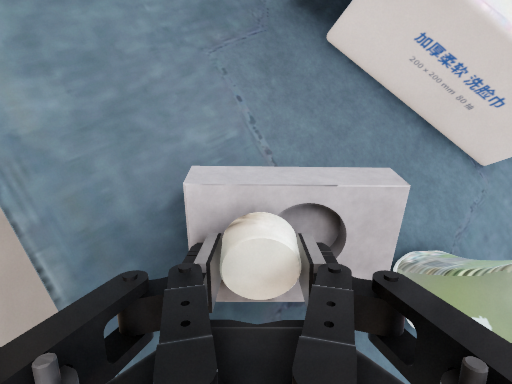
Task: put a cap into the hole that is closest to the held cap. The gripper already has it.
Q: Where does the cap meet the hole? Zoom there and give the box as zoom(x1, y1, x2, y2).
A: zoom(80, 80, 360, 360)
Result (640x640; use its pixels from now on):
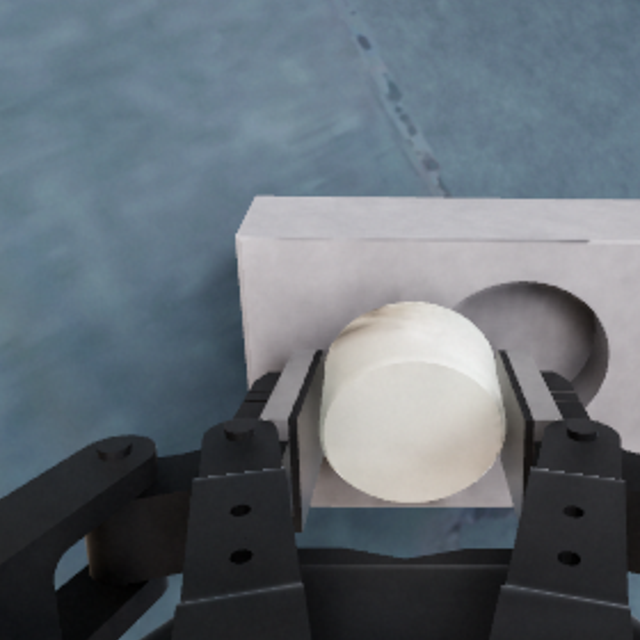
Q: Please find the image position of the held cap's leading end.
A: (410, 376)
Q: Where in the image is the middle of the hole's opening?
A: (516, 363)
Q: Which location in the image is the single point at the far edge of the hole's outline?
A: (526, 437)
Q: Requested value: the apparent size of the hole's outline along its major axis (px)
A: 186 px
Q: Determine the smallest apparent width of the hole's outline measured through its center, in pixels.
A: 155 px
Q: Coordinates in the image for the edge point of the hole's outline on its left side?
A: (425, 378)
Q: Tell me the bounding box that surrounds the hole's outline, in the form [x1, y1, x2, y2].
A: [424, 281, 609, 438]
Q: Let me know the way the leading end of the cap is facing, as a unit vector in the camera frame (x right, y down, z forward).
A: [-0.02, -0.44, 0.90]
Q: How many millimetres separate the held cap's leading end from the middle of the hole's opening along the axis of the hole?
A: 3.0 mm
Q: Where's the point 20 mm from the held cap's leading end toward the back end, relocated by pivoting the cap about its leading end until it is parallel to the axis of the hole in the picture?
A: (412, 434)
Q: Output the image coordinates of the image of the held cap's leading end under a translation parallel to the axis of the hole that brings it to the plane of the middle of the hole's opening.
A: (409, 369)
